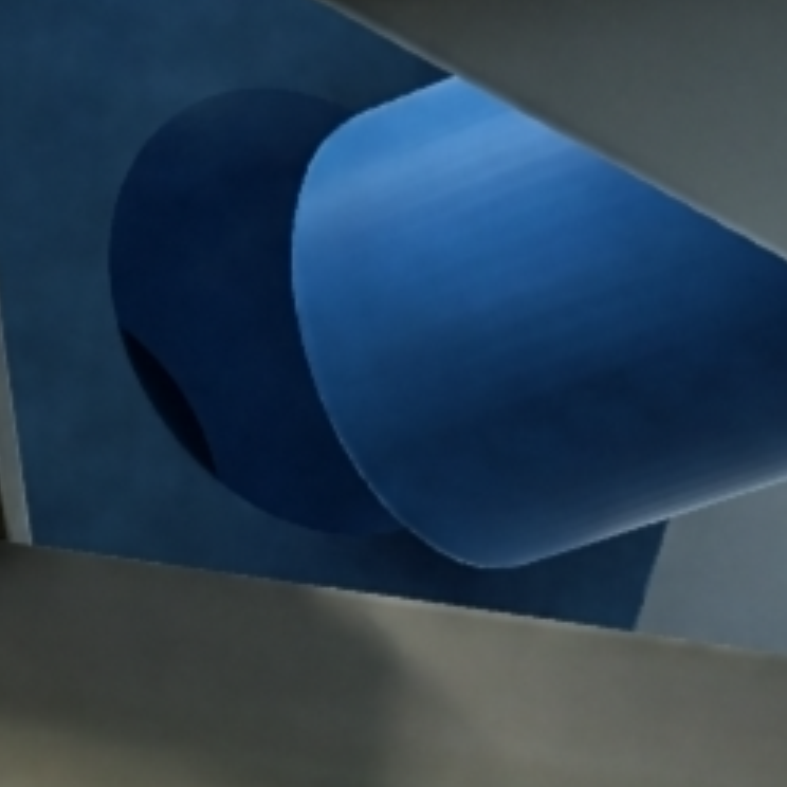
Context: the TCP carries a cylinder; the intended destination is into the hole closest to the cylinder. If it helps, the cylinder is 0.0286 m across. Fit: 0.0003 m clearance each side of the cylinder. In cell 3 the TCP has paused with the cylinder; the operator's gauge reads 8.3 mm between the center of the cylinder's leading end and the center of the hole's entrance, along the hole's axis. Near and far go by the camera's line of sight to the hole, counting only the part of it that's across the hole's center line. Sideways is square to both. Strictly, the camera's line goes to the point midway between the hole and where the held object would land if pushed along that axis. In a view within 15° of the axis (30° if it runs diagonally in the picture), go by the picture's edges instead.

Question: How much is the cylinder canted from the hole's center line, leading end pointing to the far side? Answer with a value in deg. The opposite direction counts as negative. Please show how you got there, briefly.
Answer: Leading end at (430, 343)
20 mm back along its center line: (708, 243)
If it were straight, that would be at (629, 223)
The difference has a component of 69.8 px to the far side
At about 12.51 px/mm, that's 69.8 / 12.51 = 5.6 mm
Its rear end leans asin(5.6 / 20) = 16° that way, so its leading end points to the near side
Answer: -16
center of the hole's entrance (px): (315, 308)
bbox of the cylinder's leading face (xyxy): [281, 118, 568, 573]
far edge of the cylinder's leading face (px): (528, 266)
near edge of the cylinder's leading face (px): (322, 427)
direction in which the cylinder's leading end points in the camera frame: [-0.82, 0.29, 0.50]
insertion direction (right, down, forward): [-0.59, 0.34, 0.73]
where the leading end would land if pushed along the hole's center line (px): (354, 389)
